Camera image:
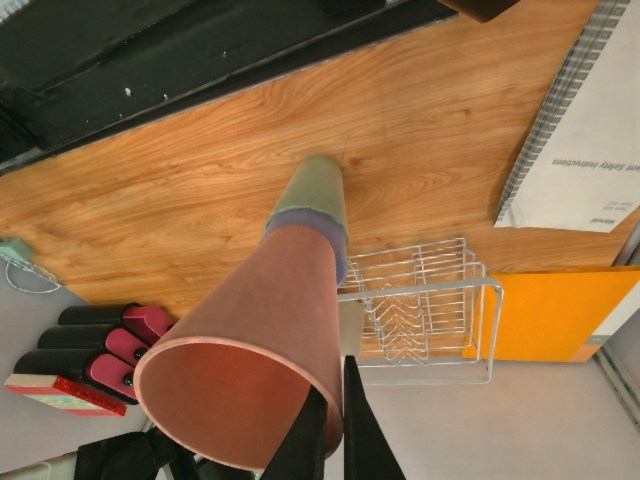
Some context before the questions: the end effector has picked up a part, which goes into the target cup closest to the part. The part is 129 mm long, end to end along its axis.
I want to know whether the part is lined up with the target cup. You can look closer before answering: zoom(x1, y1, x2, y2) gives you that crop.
zoom(40, 70, 420, 450)
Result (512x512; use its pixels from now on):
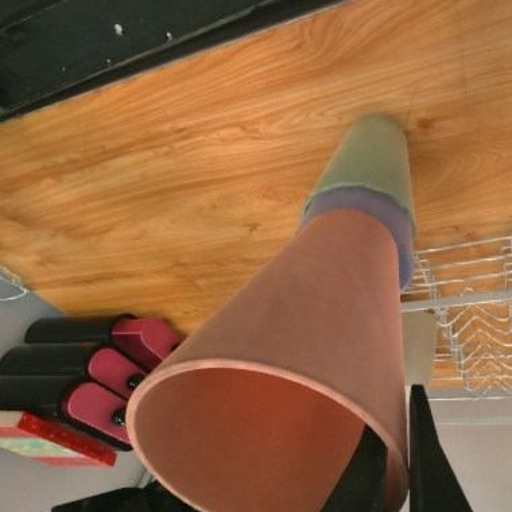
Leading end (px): [348, 252]
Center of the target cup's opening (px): [350, 267]
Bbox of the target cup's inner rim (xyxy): [290, 223, 409, 302]
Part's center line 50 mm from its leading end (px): [329, 303]
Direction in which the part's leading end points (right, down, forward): [0.13, -0.45, 0.88]
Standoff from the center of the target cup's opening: 8.7 mm
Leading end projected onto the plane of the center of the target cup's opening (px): [351, 242]
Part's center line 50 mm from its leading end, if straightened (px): [333, 323]
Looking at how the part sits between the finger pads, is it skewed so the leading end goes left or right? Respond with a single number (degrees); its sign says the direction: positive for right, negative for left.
3
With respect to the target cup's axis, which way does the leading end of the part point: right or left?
Right
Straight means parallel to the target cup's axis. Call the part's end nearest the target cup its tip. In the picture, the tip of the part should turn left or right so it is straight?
left
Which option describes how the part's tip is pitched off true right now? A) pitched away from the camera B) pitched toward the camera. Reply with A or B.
A
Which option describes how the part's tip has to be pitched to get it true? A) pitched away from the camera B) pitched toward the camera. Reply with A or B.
B
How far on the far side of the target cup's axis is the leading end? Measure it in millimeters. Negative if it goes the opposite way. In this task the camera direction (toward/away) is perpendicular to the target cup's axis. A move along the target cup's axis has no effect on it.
-25.0
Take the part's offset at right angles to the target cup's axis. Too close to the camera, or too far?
Too close.
